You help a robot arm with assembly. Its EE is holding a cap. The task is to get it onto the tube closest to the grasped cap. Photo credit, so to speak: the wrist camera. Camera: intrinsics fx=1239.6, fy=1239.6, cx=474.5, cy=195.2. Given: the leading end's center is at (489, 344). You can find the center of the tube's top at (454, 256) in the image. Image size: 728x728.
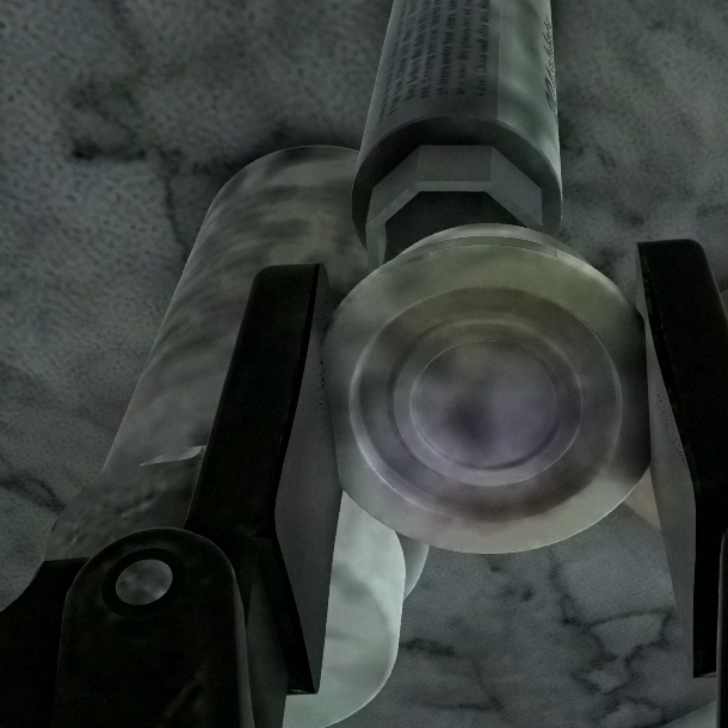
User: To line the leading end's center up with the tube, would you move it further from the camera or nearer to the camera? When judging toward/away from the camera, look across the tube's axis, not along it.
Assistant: further

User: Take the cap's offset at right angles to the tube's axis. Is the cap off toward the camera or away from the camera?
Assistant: toward the camera

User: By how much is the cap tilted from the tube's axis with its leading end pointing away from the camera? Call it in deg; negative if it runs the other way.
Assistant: 8

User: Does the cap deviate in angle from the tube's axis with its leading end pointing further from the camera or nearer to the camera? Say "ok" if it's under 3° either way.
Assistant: further

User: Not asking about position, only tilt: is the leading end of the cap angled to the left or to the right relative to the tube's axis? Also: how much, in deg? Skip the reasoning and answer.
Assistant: right, 1°

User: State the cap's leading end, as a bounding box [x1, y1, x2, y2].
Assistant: [357, 221, 623, 456]

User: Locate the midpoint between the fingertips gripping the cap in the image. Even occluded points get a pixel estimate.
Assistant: (483, 321)

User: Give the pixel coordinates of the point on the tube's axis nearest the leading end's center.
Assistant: (444, 381)

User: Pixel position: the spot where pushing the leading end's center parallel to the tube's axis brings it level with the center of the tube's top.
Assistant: (493, 222)

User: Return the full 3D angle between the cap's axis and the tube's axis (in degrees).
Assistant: 8°
